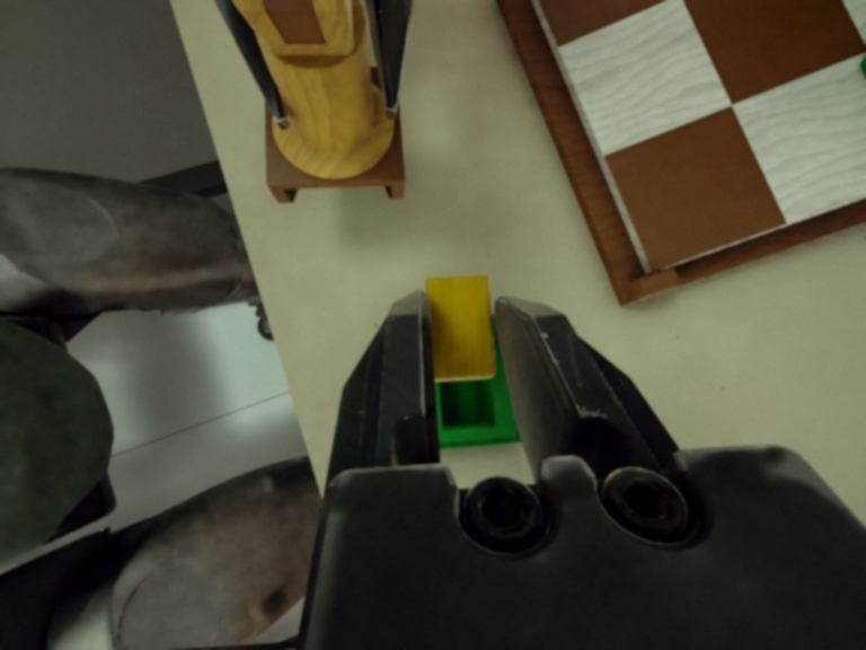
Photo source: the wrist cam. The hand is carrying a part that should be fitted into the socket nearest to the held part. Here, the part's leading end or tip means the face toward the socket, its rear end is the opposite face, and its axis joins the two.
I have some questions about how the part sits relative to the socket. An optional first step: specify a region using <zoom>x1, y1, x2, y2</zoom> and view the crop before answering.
<zoom>300, 120, 630, 450</zoom>
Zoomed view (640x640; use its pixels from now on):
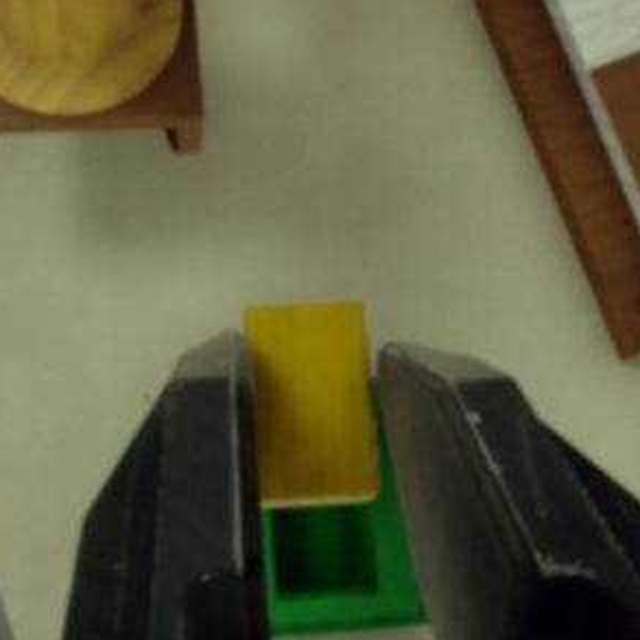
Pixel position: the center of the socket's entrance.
[321, 514]
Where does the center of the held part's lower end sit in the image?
[305, 414]
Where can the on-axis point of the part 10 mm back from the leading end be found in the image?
[309, 403]
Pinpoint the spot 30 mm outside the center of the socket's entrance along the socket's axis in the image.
[355, 511]
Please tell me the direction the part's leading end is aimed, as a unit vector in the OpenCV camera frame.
[0.01, 0.17, 0.99]
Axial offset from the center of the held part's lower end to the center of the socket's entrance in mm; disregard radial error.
Can't tell exactly when looking along the axis: roughly 18 to 33 mm. A side view would help.
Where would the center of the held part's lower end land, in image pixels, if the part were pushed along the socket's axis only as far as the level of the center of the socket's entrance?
[289, 431]
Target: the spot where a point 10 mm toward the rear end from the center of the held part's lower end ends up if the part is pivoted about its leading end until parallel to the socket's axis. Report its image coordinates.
[315, 404]
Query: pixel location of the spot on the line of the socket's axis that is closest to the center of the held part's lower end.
[343, 512]
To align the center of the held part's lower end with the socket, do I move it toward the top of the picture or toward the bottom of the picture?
down
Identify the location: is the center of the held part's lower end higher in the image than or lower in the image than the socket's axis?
higher
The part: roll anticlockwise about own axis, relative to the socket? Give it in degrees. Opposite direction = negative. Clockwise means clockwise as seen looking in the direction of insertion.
-1.0
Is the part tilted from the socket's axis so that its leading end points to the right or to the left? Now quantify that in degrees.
right, 4.9°
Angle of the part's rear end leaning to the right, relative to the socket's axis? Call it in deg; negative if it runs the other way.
-4.9
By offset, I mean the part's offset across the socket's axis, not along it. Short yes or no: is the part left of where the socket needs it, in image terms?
Yes
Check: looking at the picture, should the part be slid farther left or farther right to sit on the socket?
Farther right
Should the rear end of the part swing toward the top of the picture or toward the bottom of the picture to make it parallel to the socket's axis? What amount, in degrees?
down, 0.7°
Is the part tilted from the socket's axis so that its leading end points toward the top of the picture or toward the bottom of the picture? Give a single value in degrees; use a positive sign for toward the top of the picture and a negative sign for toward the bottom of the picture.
-0.7
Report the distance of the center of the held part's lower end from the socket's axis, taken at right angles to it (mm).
15.1 mm
